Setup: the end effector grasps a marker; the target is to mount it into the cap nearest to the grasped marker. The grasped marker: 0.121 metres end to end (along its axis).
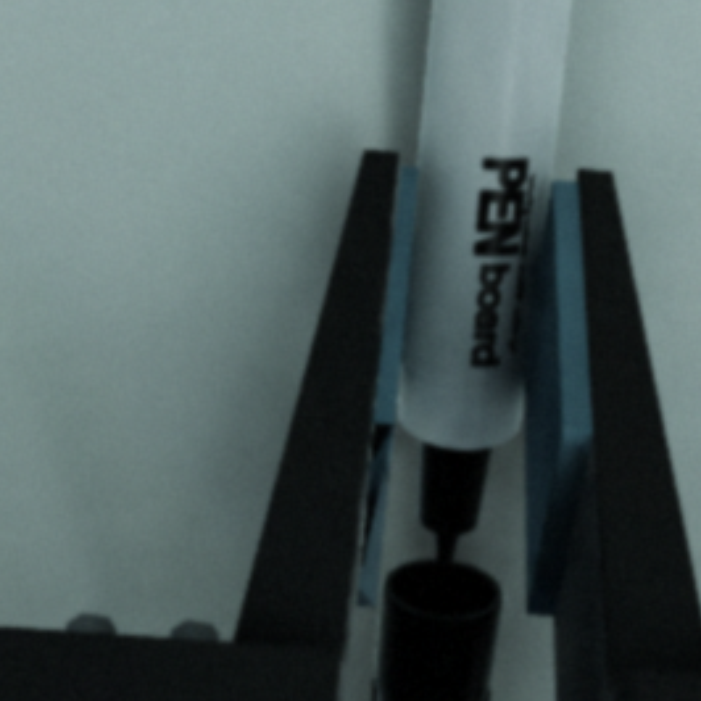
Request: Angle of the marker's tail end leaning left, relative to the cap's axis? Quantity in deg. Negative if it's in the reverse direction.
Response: +1
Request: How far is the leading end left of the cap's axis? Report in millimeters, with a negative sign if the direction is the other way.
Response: 0
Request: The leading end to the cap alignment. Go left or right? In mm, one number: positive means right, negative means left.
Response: 0
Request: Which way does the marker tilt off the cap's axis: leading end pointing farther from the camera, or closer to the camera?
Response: farther
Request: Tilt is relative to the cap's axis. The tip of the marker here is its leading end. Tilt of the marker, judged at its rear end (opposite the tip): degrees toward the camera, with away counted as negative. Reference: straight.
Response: 7°
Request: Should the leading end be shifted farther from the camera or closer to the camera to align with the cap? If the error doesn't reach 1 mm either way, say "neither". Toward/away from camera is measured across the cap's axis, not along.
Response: neither
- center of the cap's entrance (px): (443, 588)
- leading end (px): (444, 559)
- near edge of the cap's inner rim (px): (440, 615)
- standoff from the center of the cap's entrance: 4 mm
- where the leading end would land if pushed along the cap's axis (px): (440, 588)
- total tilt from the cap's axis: 7°
